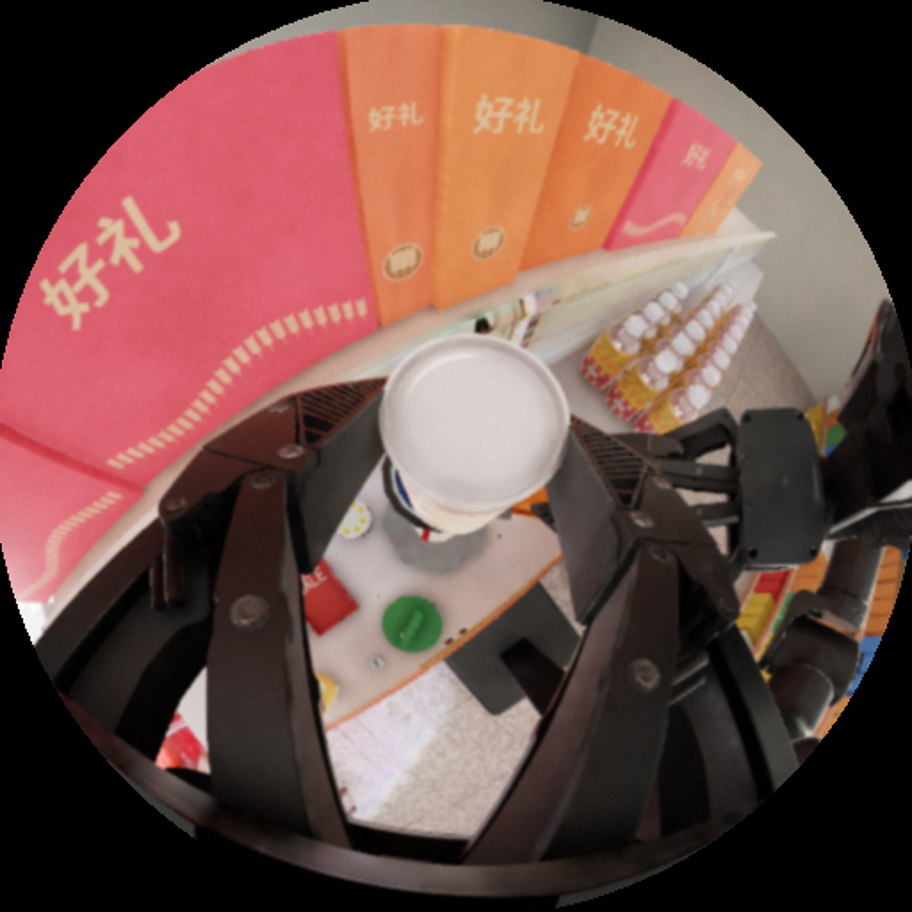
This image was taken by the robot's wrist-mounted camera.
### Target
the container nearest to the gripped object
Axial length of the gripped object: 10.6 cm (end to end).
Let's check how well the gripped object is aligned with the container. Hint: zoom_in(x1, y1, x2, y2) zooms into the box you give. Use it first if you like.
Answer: zoom_in(370, 370, 640, 640)
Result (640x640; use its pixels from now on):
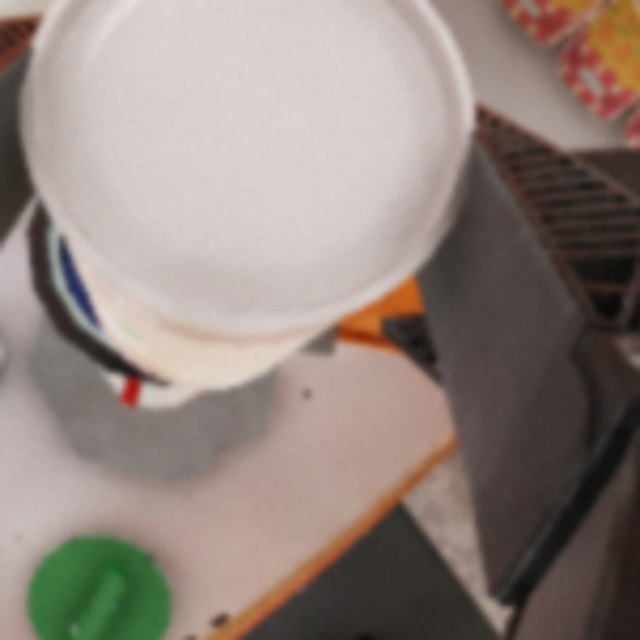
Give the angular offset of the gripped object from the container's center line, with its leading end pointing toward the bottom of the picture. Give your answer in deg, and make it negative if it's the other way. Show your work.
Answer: Leading end at (204, 272)
50 mm back along its center line: (219, 217)
If it were straight, that would be at (221, 219)
The difference has a component of 1.8 px toward the top of the picture
At about 4.81 px/mm, that's 1.8 / 4.81 = 0.4 mm
Its back end leans asin(0.4 / 50) = 0° that way
=> 0
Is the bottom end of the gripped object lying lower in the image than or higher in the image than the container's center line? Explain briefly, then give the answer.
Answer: Leading end at (204, 272), container at (169, 240)
Gap along the axis ≈ 5.7 mm
Pushed straight in, it lands at (202, 277)
Its miss has a component of 36.2 px toward the bottom of the picture
Scale that way ≈ 3.59 px/mm
Offset = 36.2 / 3.59 = 10.1 mm
=> lower
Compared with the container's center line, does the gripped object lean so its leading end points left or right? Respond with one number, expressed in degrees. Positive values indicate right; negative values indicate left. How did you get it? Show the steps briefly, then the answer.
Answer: Leading end at (204, 272)
50 mm back along its center line: (219, 217)
If it were straight, that would be at (221, 219)
The difference has a component of 1.9 px left
At about 4.99 px/mm, that's 1.9 / 4.99 = 0.4 mm
Its back end leans asin(0.4 / 50) = 0° that way
=> 0
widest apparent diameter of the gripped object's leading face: 231 px
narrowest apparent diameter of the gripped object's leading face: 223 px
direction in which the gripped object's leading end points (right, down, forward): [-0.06, 0.31, 0.95]
